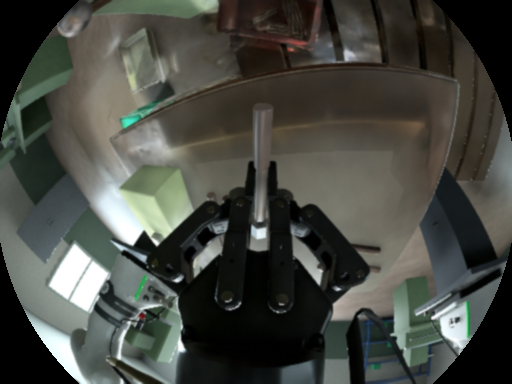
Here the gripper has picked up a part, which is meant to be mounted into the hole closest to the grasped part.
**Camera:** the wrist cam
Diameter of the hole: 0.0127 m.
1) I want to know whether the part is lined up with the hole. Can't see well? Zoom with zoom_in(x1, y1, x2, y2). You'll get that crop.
zoom_in(220, 160, 320, 260)
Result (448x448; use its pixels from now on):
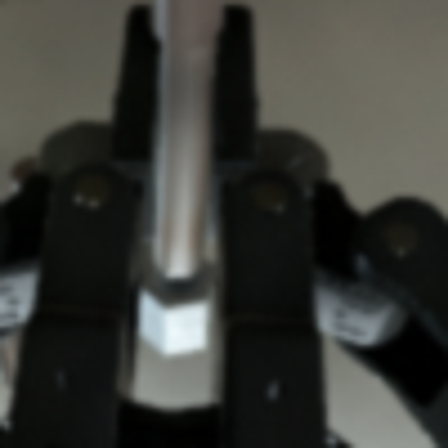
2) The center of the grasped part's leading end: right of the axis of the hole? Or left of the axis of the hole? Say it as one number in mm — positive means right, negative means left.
+0.3
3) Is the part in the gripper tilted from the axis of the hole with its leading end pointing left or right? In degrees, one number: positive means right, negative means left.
-1
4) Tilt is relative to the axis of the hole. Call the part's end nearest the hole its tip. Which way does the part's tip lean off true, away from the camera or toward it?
Away
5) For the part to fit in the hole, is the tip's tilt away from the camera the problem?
Yes
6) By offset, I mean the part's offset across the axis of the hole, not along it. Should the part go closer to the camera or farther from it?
Farther
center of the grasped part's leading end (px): (178, 258)
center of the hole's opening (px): (177, 275)
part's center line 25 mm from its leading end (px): (180, 199)
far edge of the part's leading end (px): (179, 237)
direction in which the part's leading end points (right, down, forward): [0.00, 0.64, 0.77]
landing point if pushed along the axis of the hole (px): (178, 287)
